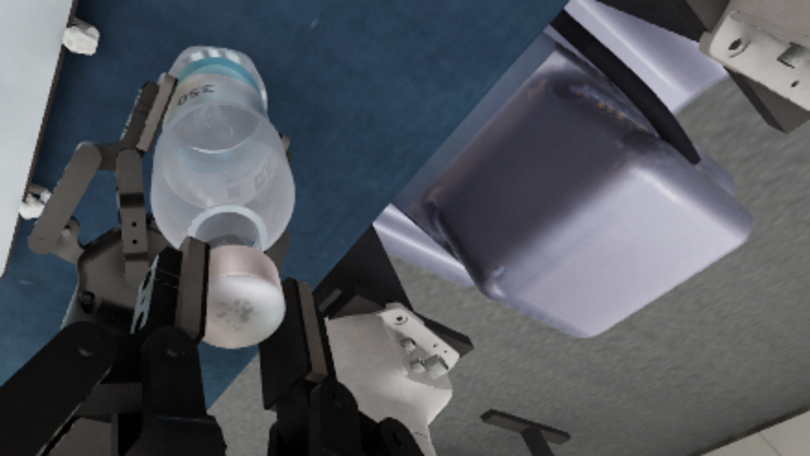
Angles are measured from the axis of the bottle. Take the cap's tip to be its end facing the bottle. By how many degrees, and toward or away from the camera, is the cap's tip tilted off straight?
5 degrees, away from the camera.

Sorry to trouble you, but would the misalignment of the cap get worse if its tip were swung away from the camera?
Yes

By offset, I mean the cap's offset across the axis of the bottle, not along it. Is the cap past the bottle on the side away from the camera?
No

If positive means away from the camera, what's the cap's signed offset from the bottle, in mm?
-9 mm

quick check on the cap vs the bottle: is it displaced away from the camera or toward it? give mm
toward the camera, 9 mm
